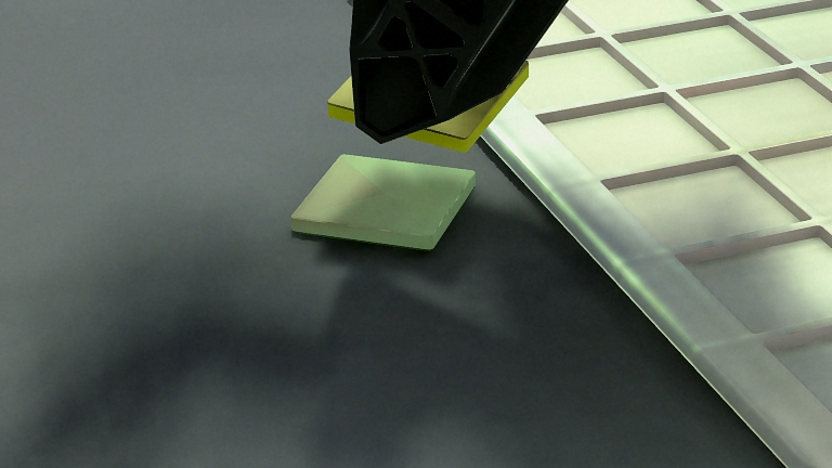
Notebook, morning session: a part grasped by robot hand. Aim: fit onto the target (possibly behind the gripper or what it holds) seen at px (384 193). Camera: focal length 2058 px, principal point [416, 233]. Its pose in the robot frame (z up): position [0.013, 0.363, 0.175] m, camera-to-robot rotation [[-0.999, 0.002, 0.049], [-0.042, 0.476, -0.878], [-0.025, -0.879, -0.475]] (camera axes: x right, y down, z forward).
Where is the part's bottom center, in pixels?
[429, 96]
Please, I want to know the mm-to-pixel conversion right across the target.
5.5
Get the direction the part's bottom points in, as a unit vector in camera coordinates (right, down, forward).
[0.02, 0.80, 0.60]
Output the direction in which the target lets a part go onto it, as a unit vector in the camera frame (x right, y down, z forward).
[0.03, 0.88, 0.48]
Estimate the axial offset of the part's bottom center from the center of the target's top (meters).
0.0208 m
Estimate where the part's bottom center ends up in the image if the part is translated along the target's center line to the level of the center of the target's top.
[432, 201]
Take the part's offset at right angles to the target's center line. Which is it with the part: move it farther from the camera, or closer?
Move it farther from the camera, 3.9 mm.
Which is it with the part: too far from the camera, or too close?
Too close to the camera, 3.9 mm.
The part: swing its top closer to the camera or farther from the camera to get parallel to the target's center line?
farther
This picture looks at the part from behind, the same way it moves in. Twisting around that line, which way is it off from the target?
Clockwise.
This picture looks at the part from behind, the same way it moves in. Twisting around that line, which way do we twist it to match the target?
Counterclockwise.
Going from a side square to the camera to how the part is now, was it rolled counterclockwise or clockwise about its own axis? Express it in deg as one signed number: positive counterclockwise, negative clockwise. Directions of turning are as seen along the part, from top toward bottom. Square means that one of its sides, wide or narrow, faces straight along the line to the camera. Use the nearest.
-27
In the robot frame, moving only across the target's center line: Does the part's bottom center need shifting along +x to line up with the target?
yes
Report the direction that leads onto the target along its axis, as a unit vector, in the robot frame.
[0.00, 0.00, -1.00]
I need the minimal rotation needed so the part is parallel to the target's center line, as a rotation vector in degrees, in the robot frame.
[9, 1, 0]
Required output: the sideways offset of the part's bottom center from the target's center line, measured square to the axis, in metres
0.0094 m
